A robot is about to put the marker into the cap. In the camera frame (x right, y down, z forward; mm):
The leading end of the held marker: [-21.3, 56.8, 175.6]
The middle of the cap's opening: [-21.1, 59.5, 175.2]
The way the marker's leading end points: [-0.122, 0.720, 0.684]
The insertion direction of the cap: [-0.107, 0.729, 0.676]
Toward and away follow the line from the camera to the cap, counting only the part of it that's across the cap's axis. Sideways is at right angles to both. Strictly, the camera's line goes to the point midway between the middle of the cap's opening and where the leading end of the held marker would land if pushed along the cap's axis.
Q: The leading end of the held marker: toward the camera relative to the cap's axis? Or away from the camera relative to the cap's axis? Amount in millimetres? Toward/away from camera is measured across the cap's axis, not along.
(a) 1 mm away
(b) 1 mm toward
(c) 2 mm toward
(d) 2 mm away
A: d
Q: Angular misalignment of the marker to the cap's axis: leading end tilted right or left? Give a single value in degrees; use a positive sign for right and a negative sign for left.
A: -1
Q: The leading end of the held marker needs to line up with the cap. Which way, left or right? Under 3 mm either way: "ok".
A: ok
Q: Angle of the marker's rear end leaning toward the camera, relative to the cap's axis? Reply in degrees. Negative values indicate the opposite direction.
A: 1
